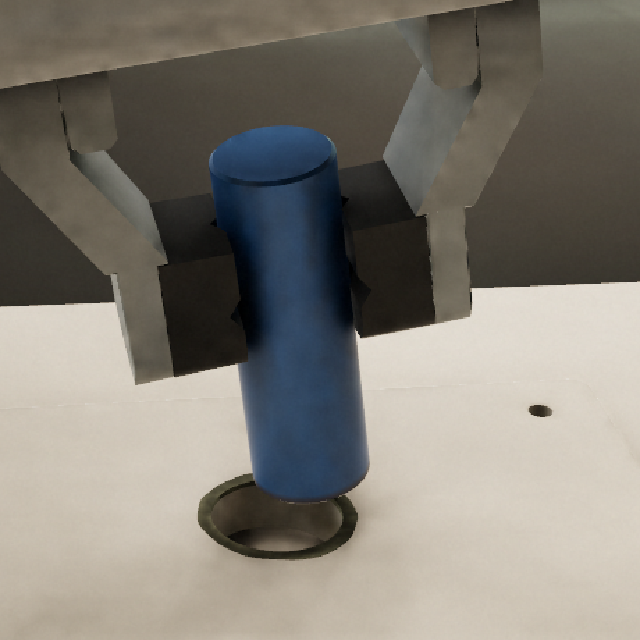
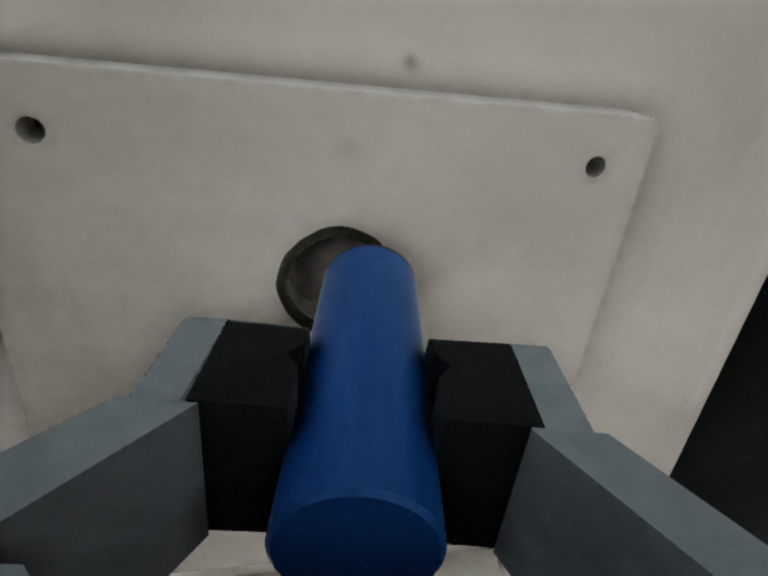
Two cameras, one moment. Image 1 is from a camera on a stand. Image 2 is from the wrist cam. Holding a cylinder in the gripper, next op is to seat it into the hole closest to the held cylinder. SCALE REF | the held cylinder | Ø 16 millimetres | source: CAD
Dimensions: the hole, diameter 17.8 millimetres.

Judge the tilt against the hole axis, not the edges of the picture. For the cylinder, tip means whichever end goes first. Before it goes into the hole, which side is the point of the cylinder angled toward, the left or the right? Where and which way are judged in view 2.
It's angled toward the right.
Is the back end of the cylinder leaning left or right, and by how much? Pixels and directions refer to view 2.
Left, 10.3°
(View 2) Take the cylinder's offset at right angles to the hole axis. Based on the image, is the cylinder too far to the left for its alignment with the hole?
No
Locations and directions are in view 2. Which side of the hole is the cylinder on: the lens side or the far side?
the lens side
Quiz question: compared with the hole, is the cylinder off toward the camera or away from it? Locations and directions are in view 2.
Toward it
